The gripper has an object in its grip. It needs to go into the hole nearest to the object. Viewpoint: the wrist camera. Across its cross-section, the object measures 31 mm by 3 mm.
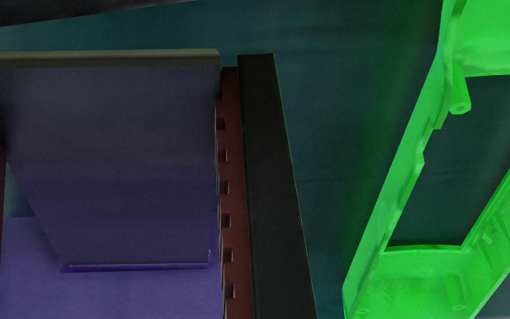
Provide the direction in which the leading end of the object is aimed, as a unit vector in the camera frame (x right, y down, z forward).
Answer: [0.01, 0.42, 0.91]
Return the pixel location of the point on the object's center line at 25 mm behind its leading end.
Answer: [127, 223]
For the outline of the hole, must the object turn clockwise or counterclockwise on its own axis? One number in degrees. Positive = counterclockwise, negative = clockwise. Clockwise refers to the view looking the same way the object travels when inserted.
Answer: 1.0
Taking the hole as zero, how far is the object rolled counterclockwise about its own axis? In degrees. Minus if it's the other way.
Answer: -1.0
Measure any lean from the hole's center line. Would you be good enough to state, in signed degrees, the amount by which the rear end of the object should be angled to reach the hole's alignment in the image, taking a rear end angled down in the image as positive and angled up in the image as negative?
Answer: +2.2°
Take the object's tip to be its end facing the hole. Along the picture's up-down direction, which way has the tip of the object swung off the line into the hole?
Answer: Downward
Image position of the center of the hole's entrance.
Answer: [136, 259]
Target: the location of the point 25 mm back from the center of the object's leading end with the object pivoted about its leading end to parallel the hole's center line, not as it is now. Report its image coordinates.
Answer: [130, 228]
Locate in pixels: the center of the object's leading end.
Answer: [135, 257]
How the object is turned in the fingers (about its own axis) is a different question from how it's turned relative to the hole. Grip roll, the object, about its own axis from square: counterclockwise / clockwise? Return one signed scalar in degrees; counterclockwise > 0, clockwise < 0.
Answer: -1.2
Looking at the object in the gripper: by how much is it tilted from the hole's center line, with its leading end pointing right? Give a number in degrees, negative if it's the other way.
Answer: 1.3
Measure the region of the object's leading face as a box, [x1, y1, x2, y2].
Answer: [62, 249, 207, 265]
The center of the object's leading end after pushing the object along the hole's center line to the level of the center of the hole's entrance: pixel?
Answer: [135, 260]
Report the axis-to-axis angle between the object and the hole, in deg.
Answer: 2.6
